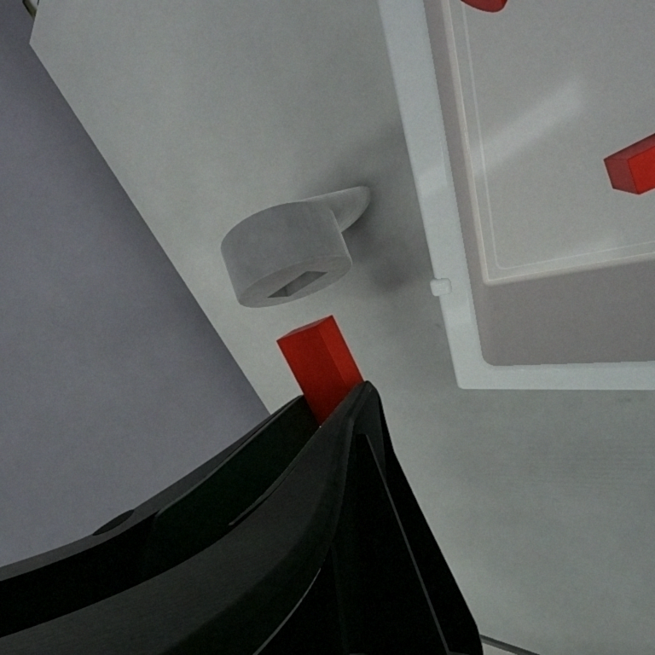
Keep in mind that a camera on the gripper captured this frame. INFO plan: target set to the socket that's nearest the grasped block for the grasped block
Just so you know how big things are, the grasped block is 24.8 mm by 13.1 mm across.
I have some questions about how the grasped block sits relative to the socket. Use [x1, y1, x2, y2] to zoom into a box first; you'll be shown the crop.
[150, 240, 390, 480]
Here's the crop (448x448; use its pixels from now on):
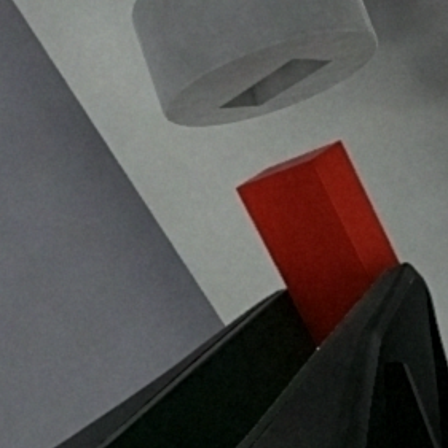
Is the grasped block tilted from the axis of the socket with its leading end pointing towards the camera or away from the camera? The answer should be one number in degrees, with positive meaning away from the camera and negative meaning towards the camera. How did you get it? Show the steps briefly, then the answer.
If it were straight, the grasped block would be seen about 82° from end-on
It's seen about 96° from end-on
Its rear end leans 96 - 82 = 14° away from the camera, so its leading end points towards the camera
Answer: -14
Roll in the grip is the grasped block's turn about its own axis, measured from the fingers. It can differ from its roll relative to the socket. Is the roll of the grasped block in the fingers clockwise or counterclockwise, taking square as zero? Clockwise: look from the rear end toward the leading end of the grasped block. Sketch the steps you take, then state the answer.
Across its leading end, its midline runs from (251,177) to (327,148)
Square in the fingers, that would run from (246,180) to (331,145)
So it's rolled about 10° counterclockwise
Answer: counterclockwise
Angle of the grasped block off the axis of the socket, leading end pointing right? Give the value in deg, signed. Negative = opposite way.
-6
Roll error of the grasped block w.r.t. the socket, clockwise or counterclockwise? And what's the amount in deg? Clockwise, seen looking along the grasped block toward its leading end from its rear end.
0 deg
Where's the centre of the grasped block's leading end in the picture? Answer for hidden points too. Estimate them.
(286,164)
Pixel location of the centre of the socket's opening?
(274,84)
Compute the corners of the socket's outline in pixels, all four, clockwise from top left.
(217,108), (292,58), (333,60), (260,105)
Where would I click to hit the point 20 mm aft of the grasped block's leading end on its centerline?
(324,239)
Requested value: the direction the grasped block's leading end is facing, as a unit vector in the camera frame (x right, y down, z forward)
[-0.43, -0.89, -0.14]
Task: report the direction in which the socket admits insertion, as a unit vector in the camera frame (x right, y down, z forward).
[-0.35, -0.93, 0.11]
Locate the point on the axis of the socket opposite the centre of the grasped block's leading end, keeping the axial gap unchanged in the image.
(301,158)
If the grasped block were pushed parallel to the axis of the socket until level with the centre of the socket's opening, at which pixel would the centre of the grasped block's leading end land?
(260,90)
